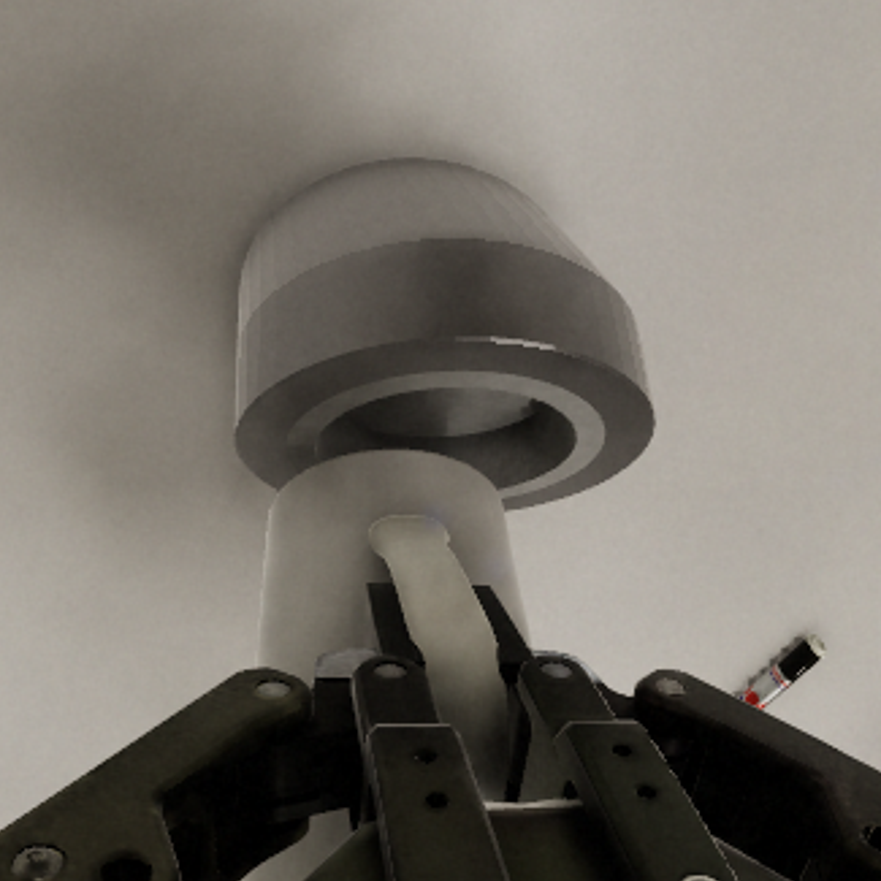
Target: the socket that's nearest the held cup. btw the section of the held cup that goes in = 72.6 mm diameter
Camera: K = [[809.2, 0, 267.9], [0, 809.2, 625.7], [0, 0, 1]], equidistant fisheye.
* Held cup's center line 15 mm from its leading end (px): (388, 561)
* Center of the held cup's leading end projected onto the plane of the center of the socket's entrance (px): (384, 479)
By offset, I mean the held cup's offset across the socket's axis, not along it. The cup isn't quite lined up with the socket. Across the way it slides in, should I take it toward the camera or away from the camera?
toward
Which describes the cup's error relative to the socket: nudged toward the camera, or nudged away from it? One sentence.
It's nudged away from the camera.
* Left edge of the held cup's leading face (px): (270, 526)
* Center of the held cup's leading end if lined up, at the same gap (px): (448, 490)
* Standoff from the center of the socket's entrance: 12.1 mm
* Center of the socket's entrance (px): (446, 449)
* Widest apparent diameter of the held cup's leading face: 233 px
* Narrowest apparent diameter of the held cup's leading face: 125 px
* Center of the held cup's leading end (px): (385, 517)
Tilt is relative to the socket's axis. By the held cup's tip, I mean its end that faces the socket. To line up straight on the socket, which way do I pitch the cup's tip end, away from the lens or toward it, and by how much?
Toward the lens, 12°
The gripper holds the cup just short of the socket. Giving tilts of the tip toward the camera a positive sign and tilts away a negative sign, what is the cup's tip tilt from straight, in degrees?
-12°
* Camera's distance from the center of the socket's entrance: 22.8 cm
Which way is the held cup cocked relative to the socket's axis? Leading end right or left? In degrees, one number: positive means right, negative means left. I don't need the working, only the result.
-2
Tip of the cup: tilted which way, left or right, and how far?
2° to the left
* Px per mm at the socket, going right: 3.6
